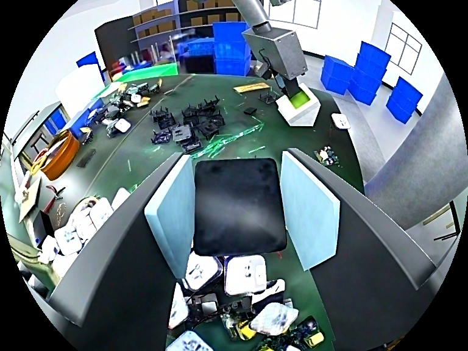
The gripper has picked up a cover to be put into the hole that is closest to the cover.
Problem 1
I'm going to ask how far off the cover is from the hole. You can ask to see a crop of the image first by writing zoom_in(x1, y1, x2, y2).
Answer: zoom_in(240, 50, 340, 150)
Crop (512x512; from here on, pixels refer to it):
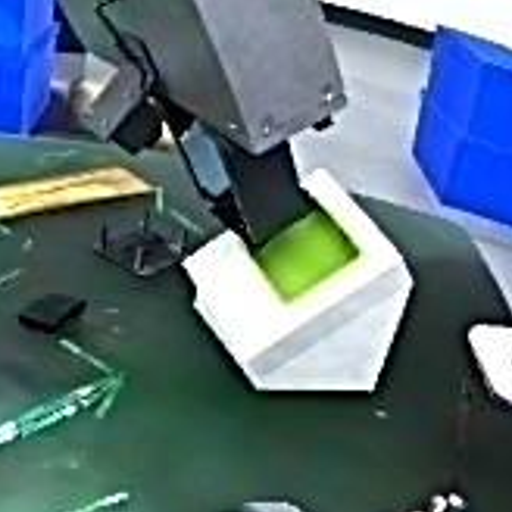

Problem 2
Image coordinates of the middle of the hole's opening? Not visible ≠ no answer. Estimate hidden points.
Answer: (299, 247)

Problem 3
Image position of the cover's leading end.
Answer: (260, 204)

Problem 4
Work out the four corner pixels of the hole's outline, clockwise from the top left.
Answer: (240, 242), (311, 193), (362, 254), (285, 304)

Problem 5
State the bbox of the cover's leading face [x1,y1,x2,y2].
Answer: [210, 160, 314, 253]

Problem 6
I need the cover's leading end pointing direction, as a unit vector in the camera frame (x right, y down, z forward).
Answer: [0.73, 0.20, 0.66]

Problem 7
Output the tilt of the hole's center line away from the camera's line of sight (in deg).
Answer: 42°

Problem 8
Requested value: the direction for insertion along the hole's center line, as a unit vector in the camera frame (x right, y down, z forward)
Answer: [0.65, 0.21, 0.73]

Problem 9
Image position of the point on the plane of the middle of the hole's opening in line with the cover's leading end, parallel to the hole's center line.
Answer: (269, 217)

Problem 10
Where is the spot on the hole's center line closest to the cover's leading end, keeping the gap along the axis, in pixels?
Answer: (290, 234)

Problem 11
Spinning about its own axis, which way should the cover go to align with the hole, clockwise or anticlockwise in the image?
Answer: It should go clockwise.

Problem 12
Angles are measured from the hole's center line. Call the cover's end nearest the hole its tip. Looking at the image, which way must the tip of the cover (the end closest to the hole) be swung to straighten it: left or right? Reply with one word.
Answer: left

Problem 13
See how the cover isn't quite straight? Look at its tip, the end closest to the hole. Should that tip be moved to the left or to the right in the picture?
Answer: Left

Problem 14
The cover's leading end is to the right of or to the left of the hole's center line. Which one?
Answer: left

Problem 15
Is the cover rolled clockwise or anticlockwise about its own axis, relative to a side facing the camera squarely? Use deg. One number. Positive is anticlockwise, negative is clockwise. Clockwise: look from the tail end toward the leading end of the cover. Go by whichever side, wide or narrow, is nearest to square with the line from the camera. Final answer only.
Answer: 8

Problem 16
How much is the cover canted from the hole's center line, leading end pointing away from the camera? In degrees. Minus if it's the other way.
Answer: -2

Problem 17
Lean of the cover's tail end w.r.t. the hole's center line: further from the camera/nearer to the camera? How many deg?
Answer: further, 2°

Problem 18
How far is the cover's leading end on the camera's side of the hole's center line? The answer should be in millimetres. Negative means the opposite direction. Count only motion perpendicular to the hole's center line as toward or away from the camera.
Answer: -27

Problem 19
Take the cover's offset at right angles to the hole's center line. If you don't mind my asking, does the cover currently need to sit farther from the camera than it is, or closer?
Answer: closer
